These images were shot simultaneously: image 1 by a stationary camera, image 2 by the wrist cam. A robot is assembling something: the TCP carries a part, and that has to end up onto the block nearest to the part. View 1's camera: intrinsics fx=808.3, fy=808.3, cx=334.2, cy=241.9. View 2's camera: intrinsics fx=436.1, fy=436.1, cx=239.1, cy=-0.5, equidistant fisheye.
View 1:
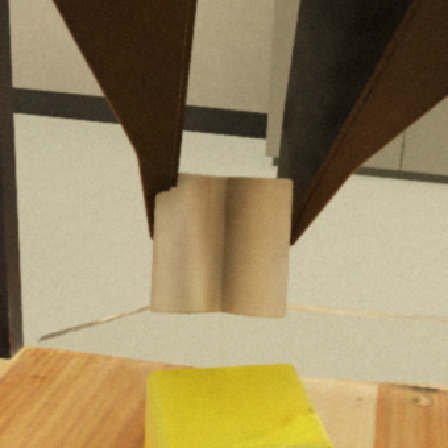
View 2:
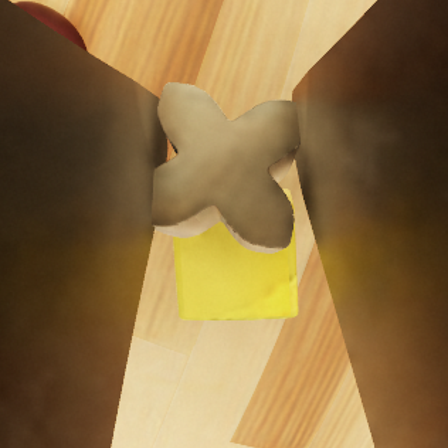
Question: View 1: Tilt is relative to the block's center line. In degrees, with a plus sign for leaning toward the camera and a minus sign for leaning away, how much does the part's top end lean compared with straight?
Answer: -18°
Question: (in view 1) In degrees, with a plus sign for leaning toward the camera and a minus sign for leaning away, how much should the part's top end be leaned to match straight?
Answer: +18°
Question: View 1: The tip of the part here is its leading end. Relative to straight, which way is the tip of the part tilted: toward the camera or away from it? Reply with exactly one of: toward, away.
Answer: toward
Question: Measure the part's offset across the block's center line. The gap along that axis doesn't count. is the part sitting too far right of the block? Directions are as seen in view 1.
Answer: no
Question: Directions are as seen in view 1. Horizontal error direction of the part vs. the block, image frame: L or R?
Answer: L
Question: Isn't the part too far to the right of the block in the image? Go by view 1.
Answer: No
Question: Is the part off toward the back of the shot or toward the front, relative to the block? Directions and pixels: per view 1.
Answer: Toward the back
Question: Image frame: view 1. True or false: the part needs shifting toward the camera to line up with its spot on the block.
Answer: True
